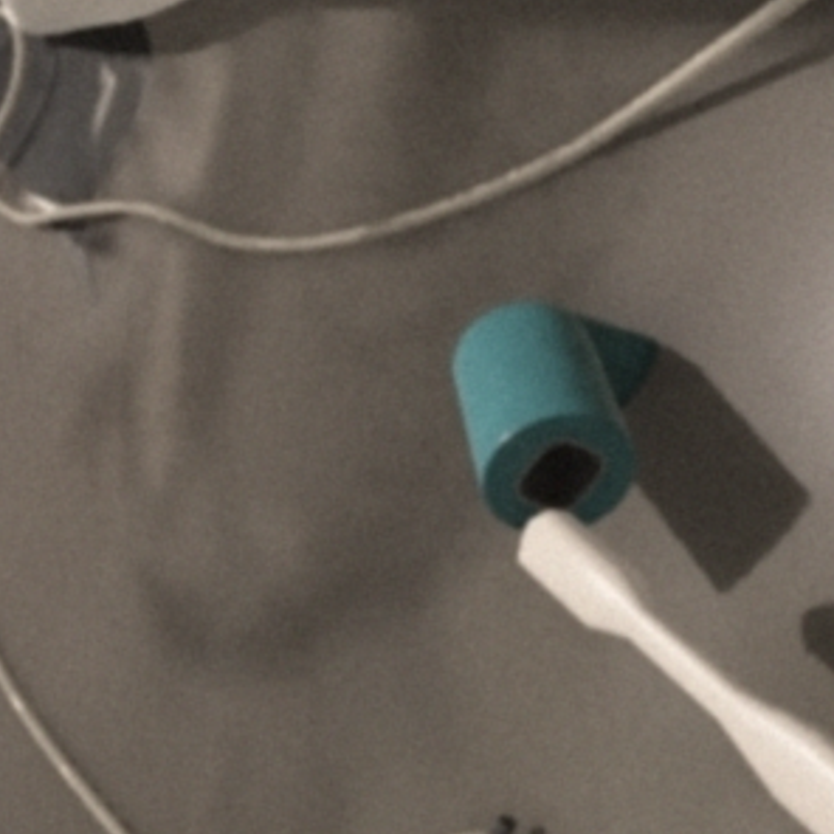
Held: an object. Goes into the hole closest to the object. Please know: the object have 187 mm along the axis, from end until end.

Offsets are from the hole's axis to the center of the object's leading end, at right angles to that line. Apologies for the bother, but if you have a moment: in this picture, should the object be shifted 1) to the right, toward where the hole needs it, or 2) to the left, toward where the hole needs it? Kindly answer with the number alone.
1
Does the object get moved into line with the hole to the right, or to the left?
right
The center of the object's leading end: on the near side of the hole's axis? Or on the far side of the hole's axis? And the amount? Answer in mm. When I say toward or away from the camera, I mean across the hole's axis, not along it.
near side, 3 mm
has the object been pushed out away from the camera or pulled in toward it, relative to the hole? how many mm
pulled in toward the camera, 3 mm
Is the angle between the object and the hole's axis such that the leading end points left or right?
left
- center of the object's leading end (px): [534, 528]
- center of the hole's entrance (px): [560, 476]
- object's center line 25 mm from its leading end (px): [616, 601]
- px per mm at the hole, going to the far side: 3.8
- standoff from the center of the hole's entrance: 15 mm
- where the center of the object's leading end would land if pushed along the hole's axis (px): [519, 475]
